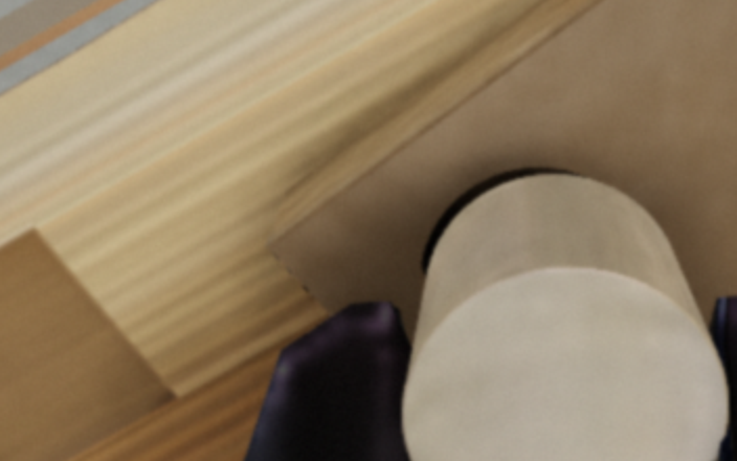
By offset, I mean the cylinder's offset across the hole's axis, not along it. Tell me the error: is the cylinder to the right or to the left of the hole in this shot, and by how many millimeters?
To the right, 1.2 millimeters
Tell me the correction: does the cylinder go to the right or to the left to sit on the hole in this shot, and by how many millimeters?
To the left, 1.2 millimeters
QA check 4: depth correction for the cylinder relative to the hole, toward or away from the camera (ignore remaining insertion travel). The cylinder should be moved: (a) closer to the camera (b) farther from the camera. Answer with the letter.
b
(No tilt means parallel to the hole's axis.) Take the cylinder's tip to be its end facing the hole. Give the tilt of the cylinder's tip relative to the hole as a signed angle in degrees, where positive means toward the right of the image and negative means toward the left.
+5°
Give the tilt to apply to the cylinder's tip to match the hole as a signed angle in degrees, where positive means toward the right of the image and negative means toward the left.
-5°
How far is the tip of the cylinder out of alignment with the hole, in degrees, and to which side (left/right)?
5 degrees, right
